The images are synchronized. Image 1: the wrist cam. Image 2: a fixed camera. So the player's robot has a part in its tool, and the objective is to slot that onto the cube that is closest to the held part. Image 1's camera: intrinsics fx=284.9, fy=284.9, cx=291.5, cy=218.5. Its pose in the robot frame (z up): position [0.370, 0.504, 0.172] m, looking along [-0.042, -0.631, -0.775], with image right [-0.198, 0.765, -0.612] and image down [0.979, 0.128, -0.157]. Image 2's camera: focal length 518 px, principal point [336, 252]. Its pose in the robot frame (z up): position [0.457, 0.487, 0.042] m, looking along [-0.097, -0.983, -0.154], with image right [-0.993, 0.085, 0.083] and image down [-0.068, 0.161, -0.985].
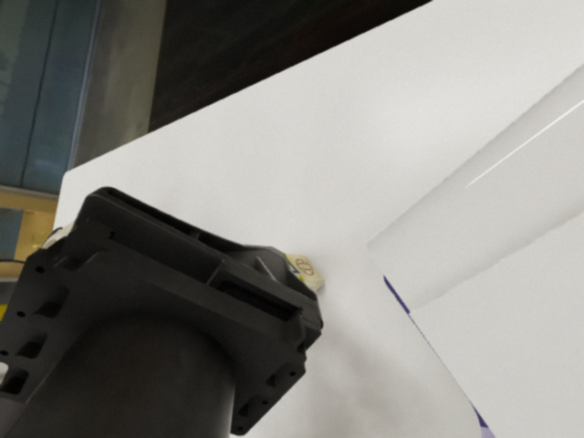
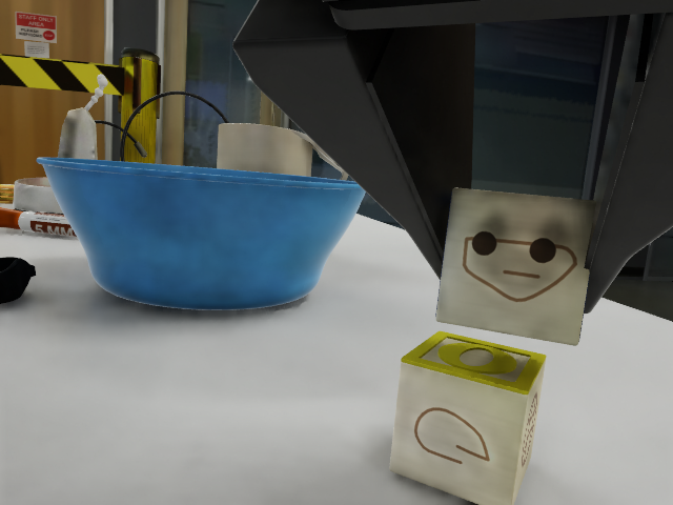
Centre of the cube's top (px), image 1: [282, 279]
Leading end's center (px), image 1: [279, 277]
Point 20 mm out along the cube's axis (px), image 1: [264, 279]
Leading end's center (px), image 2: [505, 321]
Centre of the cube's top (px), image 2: [476, 356]
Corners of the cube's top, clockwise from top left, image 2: [399, 357], [438, 330], [547, 354], [528, 391]
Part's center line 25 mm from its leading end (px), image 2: [520, 215]
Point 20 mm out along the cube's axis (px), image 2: [487, 277]
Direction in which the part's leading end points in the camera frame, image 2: [-0.11, 0.99, 0.09]
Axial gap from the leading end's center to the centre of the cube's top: 10.9 mm
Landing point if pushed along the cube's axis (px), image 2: [499, 365]
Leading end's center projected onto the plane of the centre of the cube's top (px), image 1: [288, 277]
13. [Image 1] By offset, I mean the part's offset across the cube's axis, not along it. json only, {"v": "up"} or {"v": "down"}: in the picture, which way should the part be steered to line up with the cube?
{"v": "down"}
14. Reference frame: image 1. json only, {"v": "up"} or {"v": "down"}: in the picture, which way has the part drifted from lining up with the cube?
{"v": "up"}
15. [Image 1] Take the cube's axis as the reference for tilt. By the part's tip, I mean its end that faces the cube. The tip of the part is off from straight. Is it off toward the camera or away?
toward
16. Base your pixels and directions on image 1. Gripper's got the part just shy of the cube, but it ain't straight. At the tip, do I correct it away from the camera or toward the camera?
Away
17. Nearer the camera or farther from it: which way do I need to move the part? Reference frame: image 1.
Farther from it.
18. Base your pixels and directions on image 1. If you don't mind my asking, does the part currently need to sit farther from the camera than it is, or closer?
farther
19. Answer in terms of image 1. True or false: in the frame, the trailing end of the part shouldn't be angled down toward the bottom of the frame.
False
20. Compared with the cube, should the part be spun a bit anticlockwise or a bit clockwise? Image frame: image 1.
clockwise
